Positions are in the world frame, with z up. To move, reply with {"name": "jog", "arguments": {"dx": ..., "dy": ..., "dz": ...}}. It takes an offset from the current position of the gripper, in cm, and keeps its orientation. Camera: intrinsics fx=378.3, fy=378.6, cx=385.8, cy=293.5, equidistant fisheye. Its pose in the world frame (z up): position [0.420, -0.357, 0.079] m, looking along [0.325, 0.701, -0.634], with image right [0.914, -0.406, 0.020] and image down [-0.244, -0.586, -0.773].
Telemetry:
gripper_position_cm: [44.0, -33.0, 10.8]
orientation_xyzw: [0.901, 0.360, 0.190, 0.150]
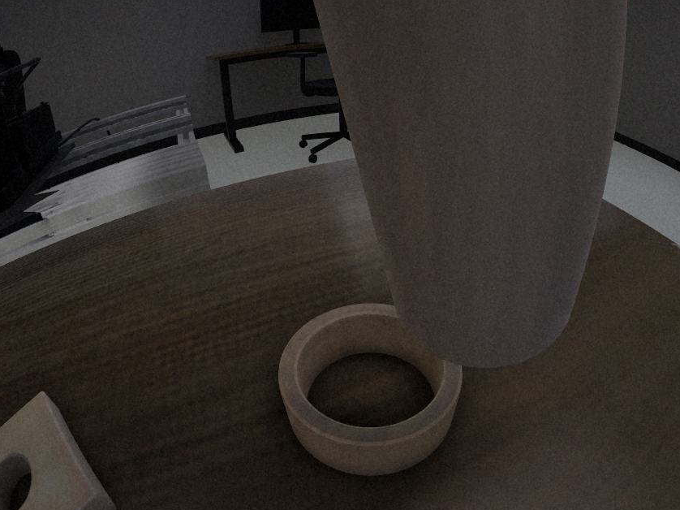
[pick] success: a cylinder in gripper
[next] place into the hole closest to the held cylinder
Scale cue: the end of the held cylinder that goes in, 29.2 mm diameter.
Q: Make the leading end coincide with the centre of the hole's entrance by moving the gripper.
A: {"name": "jog", "arguments": {"dx": -1.4, "dy": 1.4, "dz": -2.7}}

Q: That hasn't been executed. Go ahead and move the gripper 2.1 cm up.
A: {"name": "jog", "arguments": {"dx": 0.0, "dy": 0.0, "dz": 2.1}}
